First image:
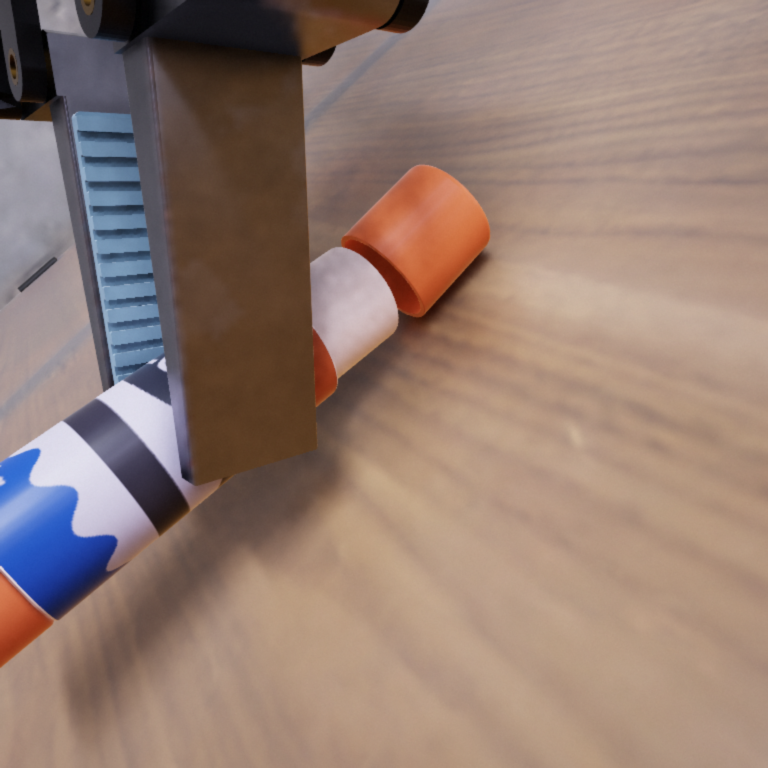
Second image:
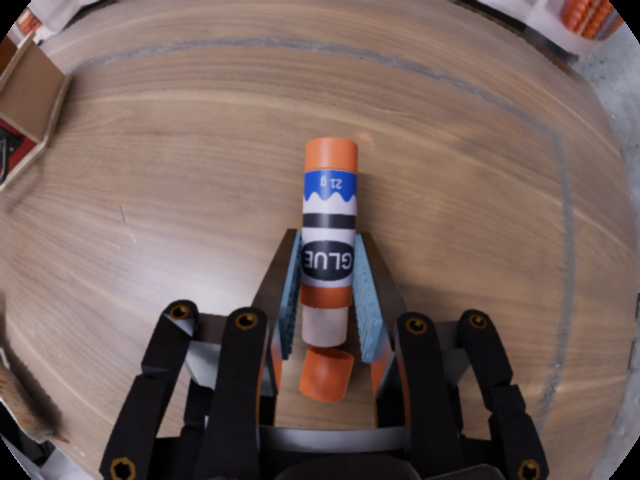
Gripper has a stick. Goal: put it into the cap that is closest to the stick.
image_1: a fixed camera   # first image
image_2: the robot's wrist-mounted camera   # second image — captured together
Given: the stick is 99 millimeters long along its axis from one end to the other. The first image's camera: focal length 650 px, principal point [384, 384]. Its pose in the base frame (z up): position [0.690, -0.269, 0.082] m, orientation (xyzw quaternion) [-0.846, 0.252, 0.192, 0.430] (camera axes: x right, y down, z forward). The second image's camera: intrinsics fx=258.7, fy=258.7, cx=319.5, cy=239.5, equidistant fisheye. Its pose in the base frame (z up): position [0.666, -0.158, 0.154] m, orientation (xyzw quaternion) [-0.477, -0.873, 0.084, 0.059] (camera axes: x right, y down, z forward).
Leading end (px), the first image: [359, 293]
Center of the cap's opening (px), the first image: [382, 277]
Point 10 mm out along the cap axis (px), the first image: [353, 308]
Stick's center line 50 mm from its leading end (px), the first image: [172, 433]
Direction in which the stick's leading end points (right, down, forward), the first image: [0.67, -0.58, 0.45]
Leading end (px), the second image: [324, 337]
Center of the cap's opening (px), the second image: [331, 352]
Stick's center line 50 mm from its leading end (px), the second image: [328, 242]
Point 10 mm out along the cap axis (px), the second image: [335, 335]
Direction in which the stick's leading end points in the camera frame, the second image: [-0.04, 1.00, 0.05]
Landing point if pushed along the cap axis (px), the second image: [320, 352]
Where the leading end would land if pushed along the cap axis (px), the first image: [385, 267]
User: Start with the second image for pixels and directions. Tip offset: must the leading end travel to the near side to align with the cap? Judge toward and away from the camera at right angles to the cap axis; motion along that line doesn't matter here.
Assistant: No
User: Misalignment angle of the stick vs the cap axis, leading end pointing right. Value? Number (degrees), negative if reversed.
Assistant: 9
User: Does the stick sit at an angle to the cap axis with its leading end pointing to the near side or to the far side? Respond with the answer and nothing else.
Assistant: Far side
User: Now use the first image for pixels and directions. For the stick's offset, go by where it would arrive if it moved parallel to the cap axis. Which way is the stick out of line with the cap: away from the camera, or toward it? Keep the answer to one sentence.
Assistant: It is out of line toward the camera.
